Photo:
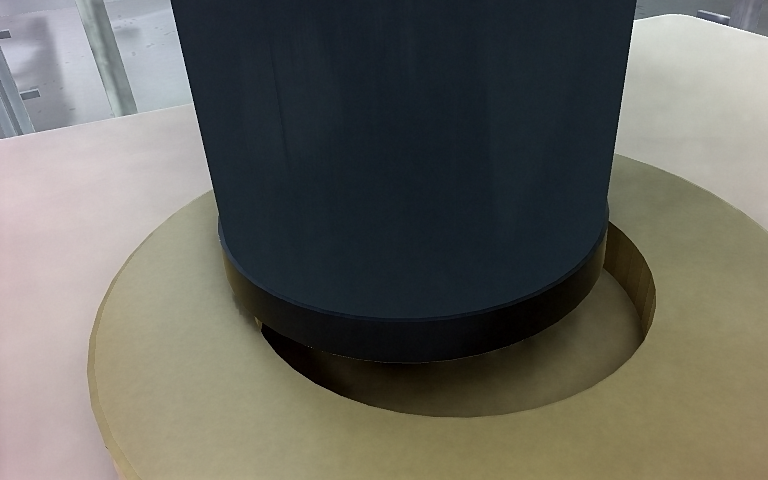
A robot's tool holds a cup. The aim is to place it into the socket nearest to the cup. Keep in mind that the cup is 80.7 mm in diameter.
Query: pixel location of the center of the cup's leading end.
(411, 233)
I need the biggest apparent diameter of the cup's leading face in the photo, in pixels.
379
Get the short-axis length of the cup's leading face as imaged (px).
218
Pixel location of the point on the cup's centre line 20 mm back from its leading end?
(408, 151)
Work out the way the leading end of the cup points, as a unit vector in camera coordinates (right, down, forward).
[0.06, 0.82, 0.57]
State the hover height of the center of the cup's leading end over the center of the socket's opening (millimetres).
4.2
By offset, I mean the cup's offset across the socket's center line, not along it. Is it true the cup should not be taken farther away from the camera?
Yes
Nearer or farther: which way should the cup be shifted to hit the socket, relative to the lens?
Nearer
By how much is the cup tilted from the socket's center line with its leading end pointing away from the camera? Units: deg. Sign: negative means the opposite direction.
1
